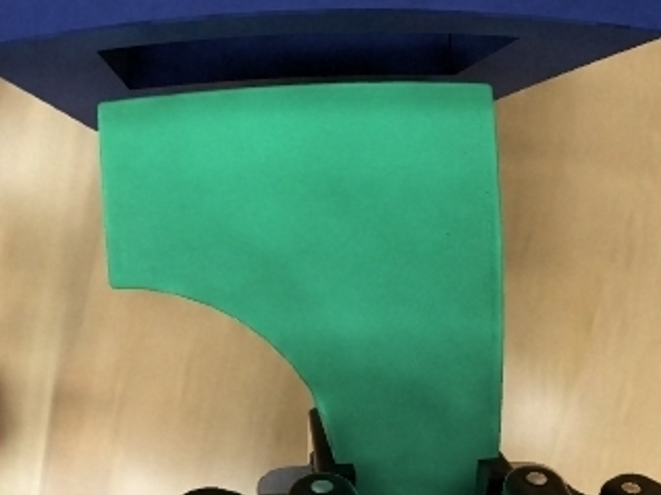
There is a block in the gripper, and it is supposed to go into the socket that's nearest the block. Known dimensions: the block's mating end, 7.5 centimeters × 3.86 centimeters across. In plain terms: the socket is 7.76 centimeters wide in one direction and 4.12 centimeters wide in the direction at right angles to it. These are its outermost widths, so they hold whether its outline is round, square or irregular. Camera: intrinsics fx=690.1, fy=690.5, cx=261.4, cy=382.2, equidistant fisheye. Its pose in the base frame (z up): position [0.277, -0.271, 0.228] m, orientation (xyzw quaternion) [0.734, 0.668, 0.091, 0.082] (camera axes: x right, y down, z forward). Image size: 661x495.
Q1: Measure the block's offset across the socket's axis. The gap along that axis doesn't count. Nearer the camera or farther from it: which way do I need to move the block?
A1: Nearer the camera.

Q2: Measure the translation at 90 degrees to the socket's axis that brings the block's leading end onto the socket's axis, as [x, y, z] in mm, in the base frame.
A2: [0.1, 3.0, 4.3]

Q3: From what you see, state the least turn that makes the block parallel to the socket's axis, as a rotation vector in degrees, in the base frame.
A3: [0, 0, 0]

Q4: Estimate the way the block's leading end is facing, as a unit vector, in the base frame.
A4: [-1.00, 0.02, 0.00]

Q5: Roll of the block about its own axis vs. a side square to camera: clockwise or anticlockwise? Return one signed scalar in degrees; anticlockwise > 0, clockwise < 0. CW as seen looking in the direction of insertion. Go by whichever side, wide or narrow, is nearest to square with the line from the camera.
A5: -5.4

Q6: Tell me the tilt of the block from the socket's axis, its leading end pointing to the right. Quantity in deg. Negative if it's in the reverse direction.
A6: 0.1

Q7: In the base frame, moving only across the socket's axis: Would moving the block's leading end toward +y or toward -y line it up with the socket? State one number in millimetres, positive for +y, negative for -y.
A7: 3.0

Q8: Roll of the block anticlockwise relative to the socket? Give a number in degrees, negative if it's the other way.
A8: -0.2

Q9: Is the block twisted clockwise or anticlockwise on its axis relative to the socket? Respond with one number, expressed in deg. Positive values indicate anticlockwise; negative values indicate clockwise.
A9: -0.2
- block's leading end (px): (291, 98)
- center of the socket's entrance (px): (304, 58)
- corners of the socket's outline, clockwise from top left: (95, 50), (521, 37), (455, 75), (130, 90)
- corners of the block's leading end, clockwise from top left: (95, 97), (493, 80), (436, 108), (127, 123)
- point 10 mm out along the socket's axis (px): (308, 104)
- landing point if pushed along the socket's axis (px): (288, 63)
